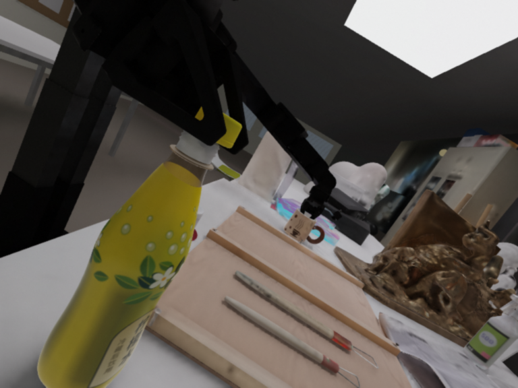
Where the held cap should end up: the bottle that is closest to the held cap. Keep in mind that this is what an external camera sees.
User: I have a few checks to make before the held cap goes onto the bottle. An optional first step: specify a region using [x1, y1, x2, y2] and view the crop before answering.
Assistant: [150, 80, 250, 180]
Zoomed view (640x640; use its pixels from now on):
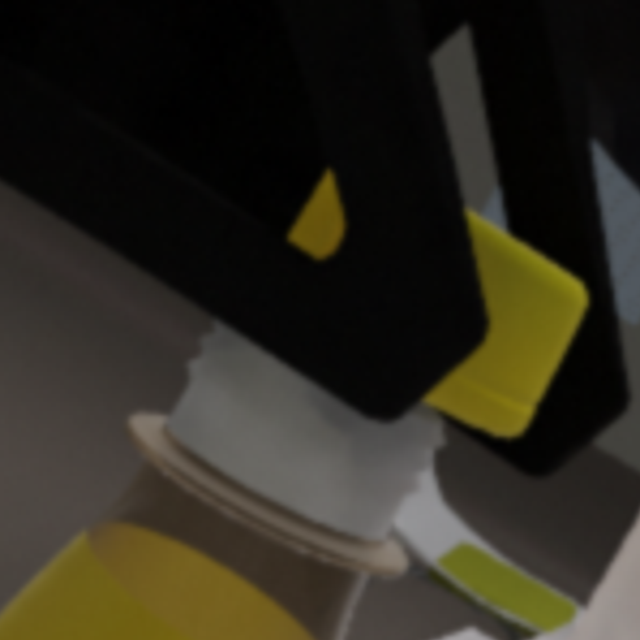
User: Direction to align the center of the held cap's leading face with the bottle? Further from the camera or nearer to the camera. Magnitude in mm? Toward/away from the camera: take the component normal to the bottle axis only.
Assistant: Unclear from this view: somewhere between 10 mm nearer and 8 mm further. A closer look or another angle would help.
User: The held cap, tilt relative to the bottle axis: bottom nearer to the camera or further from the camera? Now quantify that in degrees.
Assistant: 1° further
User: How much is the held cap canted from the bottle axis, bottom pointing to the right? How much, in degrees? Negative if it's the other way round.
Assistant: -1
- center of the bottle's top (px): (339, 363)
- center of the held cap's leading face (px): (392, 364)
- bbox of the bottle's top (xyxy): [227, 299, 448, 426]
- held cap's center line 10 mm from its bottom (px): (438, 281)
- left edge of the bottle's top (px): (226, 299)
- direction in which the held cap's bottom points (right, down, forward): [-0.52, 0.83, 0.20]
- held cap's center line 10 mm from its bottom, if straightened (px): (436, 280)
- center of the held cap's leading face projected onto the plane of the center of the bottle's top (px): (382, 383)
